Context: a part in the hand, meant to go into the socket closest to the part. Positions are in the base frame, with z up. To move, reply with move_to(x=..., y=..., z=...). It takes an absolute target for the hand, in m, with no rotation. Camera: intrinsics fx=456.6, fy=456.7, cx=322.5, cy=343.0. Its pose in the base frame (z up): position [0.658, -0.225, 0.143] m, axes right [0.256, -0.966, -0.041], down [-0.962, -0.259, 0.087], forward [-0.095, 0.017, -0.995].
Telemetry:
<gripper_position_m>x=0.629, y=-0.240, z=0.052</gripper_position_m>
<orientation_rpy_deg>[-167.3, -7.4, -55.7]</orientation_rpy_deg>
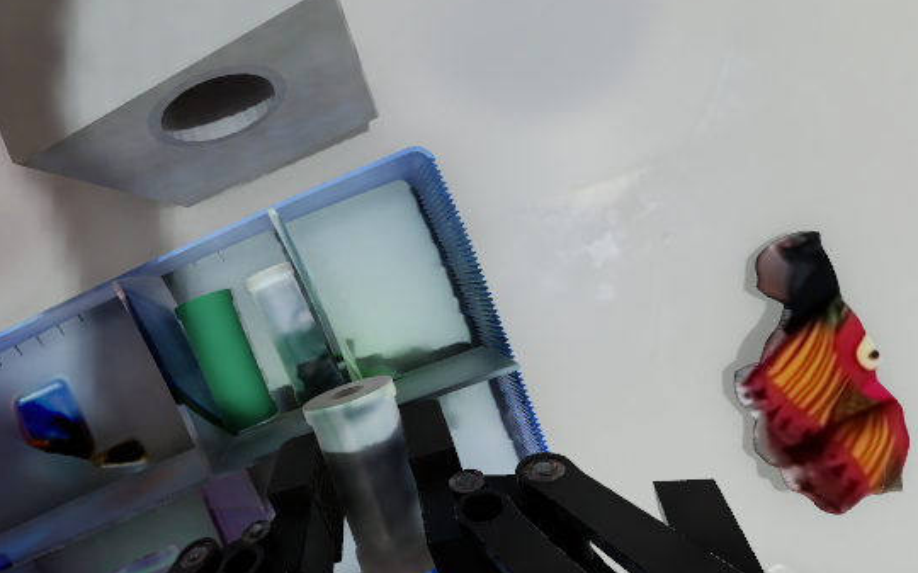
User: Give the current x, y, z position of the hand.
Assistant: x=0.629, y=-0.240, z=0.052

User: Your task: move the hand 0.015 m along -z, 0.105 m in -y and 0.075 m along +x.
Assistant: move_to(x=0.704, y=-0.345, z=0.037)

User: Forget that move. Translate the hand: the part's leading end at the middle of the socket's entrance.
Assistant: move_to(x=0.677, y=-0.201, z=0.049)
